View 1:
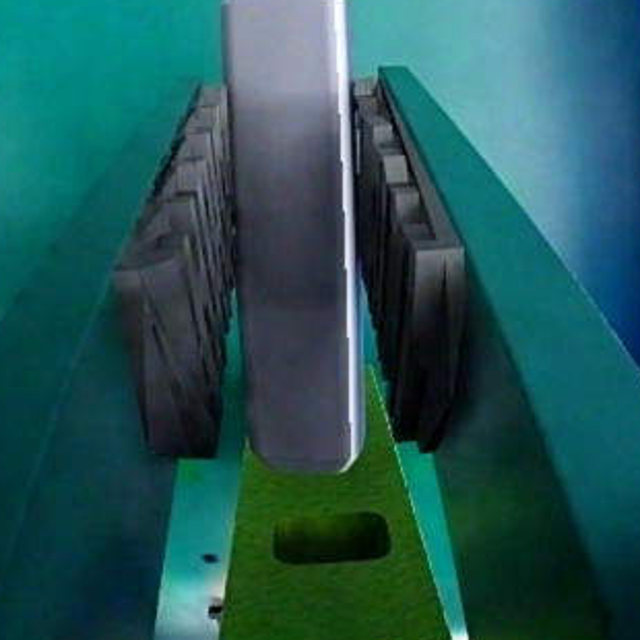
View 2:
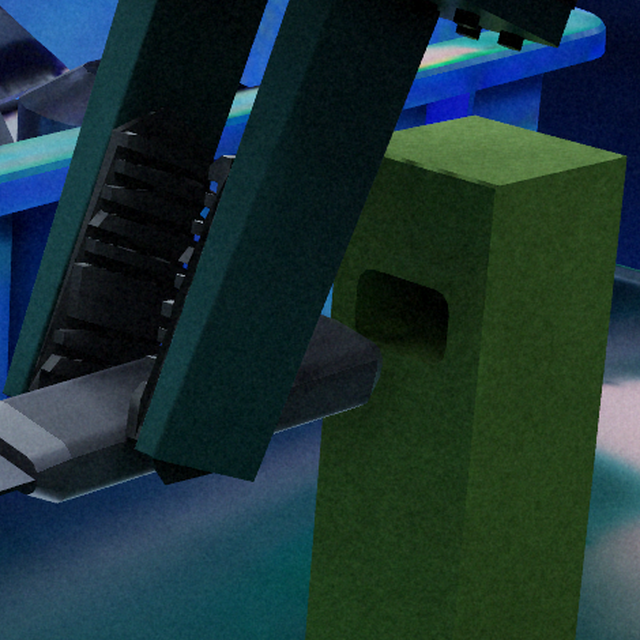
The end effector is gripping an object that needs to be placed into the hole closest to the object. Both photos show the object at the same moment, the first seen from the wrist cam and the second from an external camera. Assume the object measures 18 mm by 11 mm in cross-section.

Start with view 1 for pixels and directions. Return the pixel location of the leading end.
(308,459)

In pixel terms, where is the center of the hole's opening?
(331,537)

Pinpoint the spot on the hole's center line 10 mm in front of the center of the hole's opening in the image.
(330,496)

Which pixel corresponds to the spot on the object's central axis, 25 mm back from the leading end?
(301,320)

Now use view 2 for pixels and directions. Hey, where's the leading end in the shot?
(349,352)

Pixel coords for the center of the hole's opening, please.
(401,316)

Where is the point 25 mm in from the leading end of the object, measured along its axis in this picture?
(244,384)

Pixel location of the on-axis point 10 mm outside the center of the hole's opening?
(361,327)

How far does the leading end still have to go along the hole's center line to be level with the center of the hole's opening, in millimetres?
16.5 mm

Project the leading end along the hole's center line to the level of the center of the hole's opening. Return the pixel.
(414,334)

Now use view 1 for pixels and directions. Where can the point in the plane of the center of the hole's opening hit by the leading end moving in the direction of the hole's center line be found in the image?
(312,530)

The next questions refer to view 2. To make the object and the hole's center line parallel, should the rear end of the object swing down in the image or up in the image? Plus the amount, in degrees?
1 degree up

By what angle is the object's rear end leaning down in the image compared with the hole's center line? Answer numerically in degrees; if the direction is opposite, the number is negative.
1

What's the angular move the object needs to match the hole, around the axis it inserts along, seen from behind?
11 degrees counterclockwise

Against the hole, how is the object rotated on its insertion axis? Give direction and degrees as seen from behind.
Clockwise 11°

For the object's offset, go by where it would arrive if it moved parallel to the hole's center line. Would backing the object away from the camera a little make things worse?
No

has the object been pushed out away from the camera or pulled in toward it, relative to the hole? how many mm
pulled in toward the camera, 1.9 mm

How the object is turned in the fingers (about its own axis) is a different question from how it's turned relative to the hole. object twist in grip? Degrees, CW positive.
+10°
